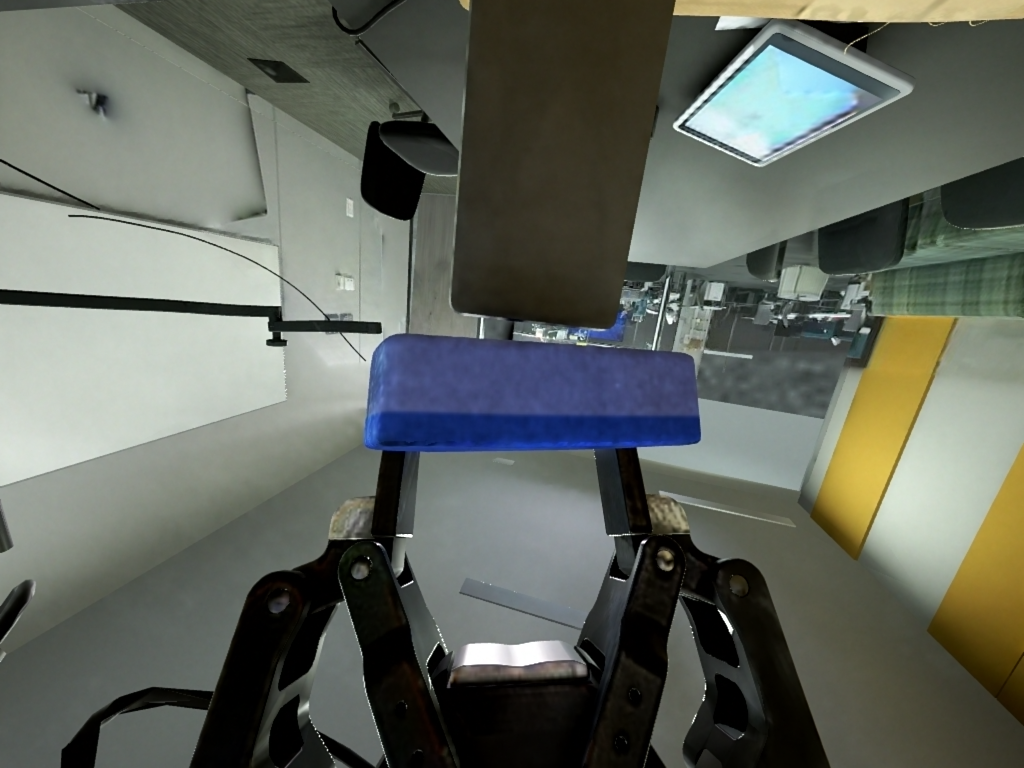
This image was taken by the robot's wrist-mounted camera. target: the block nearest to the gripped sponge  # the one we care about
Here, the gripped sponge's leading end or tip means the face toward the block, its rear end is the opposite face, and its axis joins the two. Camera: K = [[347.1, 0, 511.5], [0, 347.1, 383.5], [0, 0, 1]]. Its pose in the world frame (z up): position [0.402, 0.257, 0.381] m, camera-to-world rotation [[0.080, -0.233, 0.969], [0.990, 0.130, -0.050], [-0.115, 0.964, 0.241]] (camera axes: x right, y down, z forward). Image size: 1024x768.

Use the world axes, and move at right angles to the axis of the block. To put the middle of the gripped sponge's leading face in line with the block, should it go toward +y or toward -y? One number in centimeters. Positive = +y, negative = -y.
0.21

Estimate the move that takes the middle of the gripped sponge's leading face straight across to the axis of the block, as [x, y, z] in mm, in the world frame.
[-0.2, 2.1, 0.0]

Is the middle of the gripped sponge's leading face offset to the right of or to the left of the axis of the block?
left

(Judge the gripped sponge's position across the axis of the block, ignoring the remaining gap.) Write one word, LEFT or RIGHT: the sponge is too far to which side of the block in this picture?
LEFT

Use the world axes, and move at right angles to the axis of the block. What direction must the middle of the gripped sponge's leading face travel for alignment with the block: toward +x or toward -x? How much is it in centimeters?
Unclear from this view: somewhere between 1.30 cm -x and 0.80 cm +x. I'd look again from closer, or from another side.

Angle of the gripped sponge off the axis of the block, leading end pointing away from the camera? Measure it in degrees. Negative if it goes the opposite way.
26

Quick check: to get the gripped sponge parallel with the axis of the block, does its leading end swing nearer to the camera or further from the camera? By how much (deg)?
26° nearer

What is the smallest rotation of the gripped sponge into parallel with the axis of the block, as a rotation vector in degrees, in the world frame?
[8, 25, 0]

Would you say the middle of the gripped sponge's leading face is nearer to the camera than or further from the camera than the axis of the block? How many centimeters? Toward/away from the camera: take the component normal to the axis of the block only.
Unclear from this view: somewhere between 1.70 cm nearer and 0.50 cm further. I'd look again from closer, or from another side.
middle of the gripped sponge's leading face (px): (512, 391)
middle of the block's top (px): (527, 320)
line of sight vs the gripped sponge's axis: 79°
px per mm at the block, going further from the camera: 0.2
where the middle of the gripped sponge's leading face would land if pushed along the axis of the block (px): (521, 320)
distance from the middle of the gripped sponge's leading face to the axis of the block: 0.21 cm
